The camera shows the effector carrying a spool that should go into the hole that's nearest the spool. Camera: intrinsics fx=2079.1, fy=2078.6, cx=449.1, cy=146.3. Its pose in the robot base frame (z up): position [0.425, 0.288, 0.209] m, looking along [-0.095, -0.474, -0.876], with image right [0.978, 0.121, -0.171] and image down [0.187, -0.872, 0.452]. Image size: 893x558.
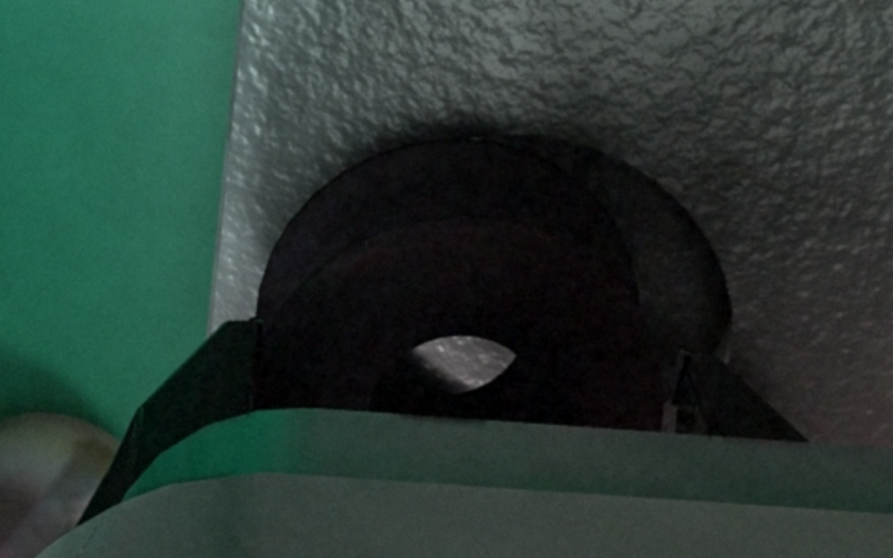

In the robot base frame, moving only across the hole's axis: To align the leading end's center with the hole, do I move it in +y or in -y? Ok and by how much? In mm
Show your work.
Move right ≈ 6.5 mm, along [0.99, -0.11, 0.00]
Move away from the camera ≈ 1.2 mm, along [-0.11, -0.99, 0.00]
y: 6.5 × -0.11 + 1.2 × -0.99 = -1.9 mm
Final answer: -y, 1.9 mm

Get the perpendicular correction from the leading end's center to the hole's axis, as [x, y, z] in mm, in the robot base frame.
[6.3, -1.9, 0.0]

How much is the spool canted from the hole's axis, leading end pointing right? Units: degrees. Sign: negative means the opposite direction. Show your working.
Leading end at x=447, y=320
10 mm back along its center line: x=456, y=378
If it were straight, that would be at x=426, y=385
The difference has a component of 27.4 px right
At about 12.33 px/mm, that's 27.4 / 12.33 = 2.2 mm
Its back end leans asin(2.2 / 10) = 13° that way, so its leading end points left
Final answer: -13

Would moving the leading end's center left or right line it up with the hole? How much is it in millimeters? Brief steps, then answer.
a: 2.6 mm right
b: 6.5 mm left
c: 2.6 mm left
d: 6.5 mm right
Leading end at x=447, y=320, hole at x=525, y=322
Gap along the axis ≈ 5.2 mm
Pushed straight in, it lands at x=457, y=290
Its miss has a component of 74.2 px left
Scale that way ≈ 11.41 px/mm
Offset = 74.2 / 11.41 = 6.5 mm
Final answer: d

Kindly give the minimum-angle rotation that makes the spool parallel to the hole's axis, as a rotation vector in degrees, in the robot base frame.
[6, -14, 0]

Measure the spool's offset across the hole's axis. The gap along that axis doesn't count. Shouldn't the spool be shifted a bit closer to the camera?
No

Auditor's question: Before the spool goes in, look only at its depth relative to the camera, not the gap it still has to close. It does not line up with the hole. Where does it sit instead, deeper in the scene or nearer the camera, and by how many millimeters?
Nearer the camera, 1.2 mm

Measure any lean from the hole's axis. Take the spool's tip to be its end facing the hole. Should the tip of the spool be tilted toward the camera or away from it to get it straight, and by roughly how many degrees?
Toward the camera, 8°

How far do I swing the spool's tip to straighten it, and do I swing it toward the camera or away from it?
8°, toward the camera

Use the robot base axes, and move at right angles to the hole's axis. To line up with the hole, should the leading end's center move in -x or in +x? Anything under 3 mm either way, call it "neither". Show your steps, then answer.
Move right ≈ 6.5 mm, along [0.99, -0.11, 0.00]
Move away from the camera ≈ 1.2 mm, along [-0.11, -0.99, 0.00]
x: 6.5 × 0.99 + 1.2 × -0.11 = 6.3 mm
Final answer: +x
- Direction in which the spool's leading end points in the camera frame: [-0.08, -0.39, 0.92]
